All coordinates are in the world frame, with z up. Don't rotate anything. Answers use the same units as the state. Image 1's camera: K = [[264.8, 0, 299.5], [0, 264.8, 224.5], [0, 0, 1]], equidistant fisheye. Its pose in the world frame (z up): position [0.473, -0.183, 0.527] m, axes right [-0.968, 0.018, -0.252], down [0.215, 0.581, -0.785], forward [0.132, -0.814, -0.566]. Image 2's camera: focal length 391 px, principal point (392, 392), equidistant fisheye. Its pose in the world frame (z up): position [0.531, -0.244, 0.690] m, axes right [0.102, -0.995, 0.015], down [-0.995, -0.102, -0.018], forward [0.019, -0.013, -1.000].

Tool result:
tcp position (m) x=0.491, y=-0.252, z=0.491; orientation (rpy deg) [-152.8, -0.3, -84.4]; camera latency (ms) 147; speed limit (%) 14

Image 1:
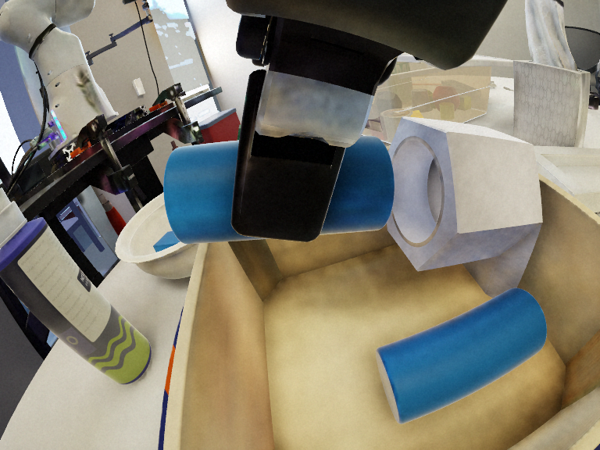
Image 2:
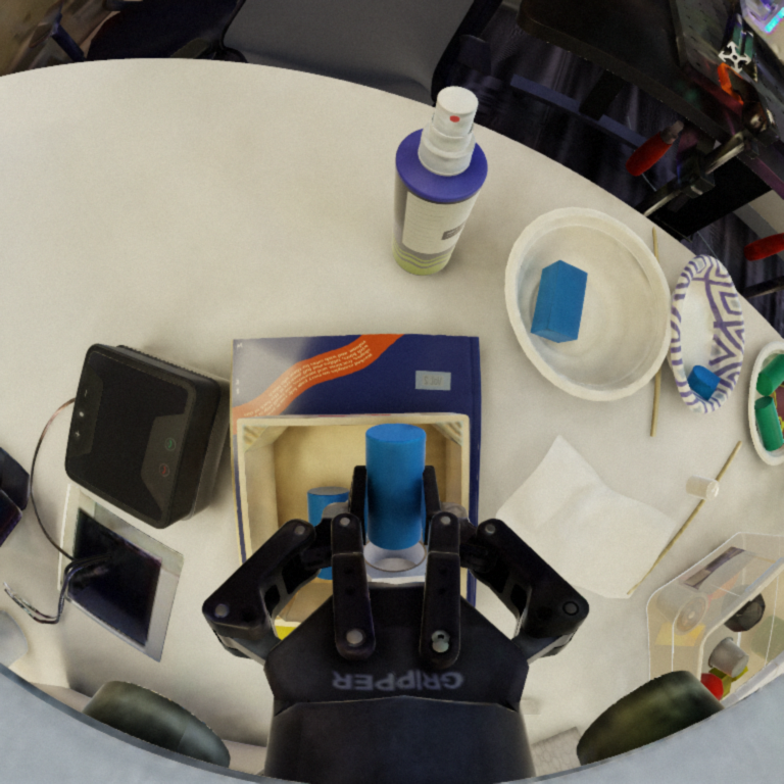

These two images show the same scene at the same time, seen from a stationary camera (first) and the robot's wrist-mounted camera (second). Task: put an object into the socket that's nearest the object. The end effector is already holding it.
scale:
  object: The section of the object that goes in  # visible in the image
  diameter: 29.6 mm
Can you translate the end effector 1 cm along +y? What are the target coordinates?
x=0.491, y=-0.242, z=0.491
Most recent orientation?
[-152.8, -0.3, -84.4]
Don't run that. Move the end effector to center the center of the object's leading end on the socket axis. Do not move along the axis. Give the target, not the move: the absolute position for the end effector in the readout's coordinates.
x=0.492, y=-0.252, z=0.488
